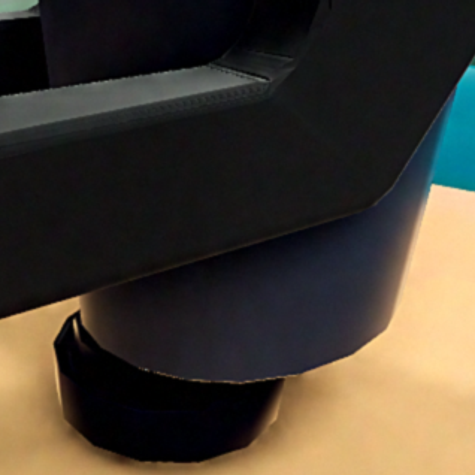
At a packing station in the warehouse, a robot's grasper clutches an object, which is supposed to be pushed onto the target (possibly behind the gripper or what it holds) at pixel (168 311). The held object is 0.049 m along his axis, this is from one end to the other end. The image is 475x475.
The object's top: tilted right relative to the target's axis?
no
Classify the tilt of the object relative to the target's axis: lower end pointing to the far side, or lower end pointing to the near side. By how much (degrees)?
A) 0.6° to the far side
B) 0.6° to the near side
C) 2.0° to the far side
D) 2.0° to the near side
C
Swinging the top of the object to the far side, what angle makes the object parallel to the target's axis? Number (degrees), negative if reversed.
2.0
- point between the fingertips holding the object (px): [286, 63]
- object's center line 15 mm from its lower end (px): [233, 145]
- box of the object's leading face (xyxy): [80, 224, 397, 386]
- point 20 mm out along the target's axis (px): [179, 109]
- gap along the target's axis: 1.6 mm
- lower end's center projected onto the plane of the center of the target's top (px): [225, 307]
